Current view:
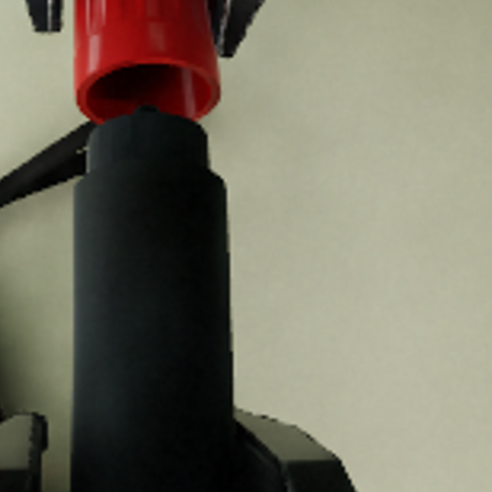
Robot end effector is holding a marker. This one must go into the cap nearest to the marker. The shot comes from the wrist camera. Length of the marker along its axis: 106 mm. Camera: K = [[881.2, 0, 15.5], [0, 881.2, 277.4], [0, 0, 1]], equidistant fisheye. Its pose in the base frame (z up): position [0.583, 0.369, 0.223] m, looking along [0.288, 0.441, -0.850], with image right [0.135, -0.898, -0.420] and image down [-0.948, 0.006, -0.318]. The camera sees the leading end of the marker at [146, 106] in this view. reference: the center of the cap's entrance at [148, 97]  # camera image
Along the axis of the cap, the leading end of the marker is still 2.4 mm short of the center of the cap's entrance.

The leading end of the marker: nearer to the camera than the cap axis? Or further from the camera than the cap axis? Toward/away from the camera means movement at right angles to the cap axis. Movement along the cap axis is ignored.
Nearer

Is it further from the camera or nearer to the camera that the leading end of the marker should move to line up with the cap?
Further

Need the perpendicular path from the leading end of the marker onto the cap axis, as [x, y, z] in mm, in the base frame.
[0.0, 0.1, -1.7]

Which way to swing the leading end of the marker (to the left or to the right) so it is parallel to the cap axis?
Left

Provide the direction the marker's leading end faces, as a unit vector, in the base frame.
[0.99, 0.11, 0.01]

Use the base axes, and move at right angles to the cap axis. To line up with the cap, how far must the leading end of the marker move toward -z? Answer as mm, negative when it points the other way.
+2

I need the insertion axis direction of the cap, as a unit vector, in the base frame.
[0.99, 0.14, 0.02]

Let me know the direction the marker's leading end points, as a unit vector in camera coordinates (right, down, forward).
[0.03, -0.95, 0.32]

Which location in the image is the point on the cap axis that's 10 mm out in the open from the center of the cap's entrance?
[153, 164]

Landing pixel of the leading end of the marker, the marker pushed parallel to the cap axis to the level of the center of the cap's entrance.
[145, 90]
